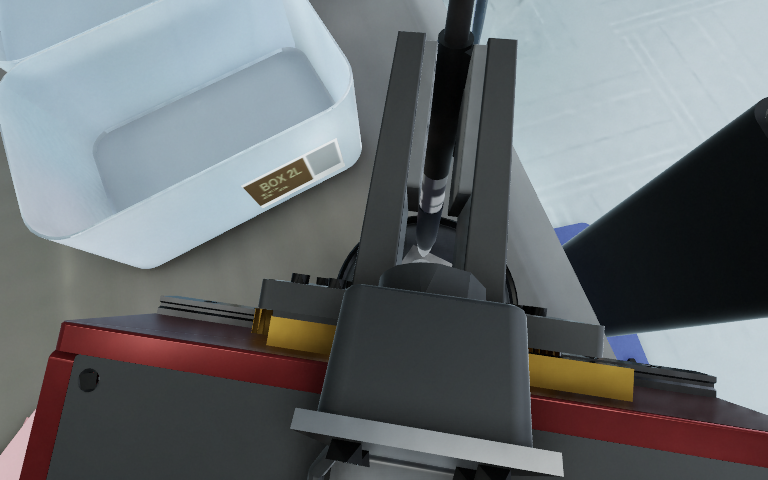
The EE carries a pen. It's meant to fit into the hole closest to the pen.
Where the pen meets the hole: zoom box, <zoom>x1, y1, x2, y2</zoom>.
<zoom>370, 180, 490, 300</zoom>
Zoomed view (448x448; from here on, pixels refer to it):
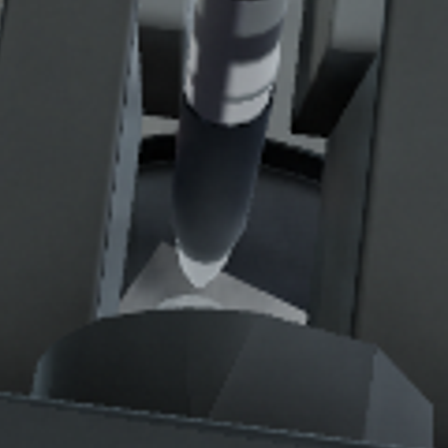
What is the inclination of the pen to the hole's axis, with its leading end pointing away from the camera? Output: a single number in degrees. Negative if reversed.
7
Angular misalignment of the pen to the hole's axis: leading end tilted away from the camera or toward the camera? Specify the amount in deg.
Away, 7°
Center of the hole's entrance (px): (191, 339)
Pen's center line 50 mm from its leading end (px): (226, 98)
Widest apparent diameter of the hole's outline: 106 px
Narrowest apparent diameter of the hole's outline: 90 px
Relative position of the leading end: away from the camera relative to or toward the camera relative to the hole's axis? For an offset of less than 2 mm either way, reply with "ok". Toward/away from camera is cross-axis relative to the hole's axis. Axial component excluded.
Away
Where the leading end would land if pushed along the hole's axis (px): (195, 306)
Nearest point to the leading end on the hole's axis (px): (195, 313)
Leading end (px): (198, 279)
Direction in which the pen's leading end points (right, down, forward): [0.03, 0.46, 0.89]
